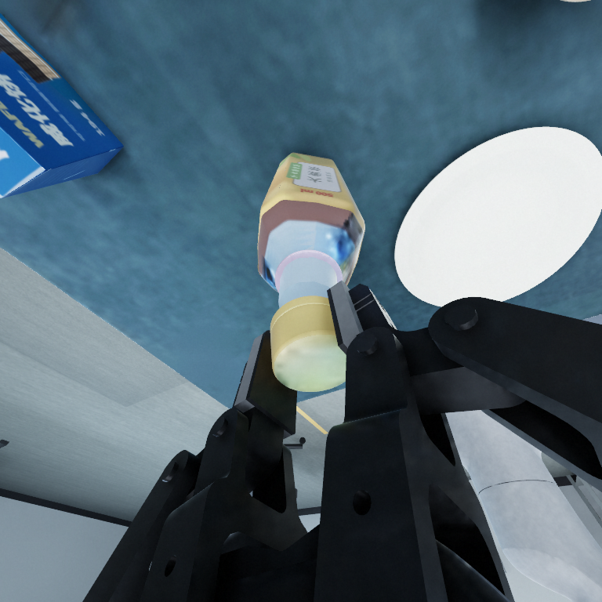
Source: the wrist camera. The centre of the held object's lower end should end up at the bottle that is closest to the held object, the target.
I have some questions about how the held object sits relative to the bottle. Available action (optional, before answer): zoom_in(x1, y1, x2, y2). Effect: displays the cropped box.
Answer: zoom_in(250, 240, 400, 390)
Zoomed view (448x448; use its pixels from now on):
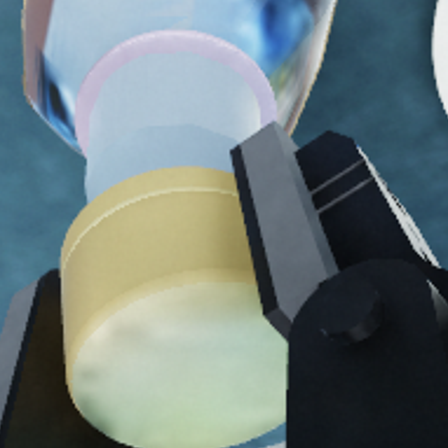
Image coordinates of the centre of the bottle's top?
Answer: (175, 198)
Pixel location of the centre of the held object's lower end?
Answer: (176, 258)
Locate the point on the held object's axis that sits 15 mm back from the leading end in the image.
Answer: (192, 340)
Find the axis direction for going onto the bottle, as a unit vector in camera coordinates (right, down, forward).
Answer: [0.03, -0.62, 0.78]
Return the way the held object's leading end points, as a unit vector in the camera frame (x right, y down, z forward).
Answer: [-0.10, -0.59, 0.80]
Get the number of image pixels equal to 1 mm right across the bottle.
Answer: 6.8
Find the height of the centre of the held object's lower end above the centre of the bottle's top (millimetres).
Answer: 9.9
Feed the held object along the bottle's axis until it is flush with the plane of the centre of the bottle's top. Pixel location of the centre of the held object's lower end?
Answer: (176, 212)
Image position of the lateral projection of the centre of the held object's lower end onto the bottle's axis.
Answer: (175, 244)
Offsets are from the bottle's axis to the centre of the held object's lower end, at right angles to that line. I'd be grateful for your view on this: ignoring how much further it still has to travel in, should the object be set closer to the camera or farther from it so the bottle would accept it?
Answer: closer
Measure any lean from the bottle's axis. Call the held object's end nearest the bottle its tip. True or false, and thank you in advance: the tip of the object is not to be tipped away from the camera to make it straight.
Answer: True
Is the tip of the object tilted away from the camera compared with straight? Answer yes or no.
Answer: yes
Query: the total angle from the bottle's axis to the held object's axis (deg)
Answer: 8
